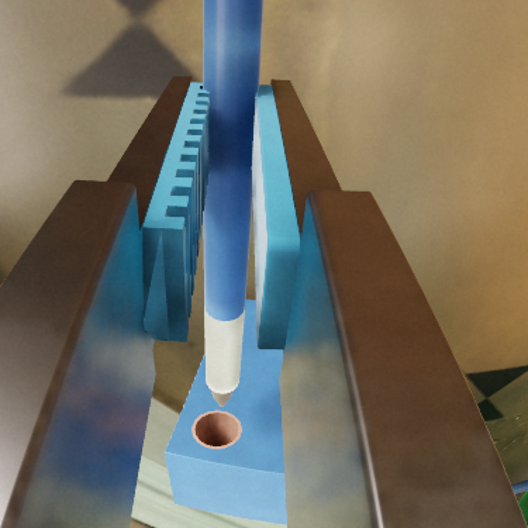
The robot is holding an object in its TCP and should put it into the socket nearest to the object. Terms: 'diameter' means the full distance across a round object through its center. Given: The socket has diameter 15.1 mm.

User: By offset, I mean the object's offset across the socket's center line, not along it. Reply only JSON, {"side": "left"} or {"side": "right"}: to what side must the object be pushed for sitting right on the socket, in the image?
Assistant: {"side": "left"}

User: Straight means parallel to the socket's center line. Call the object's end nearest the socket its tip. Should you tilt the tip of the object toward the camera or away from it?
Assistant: toward

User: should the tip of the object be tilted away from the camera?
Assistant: no

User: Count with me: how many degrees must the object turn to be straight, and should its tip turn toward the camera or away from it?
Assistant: 9.3 degrees, toward the camera.
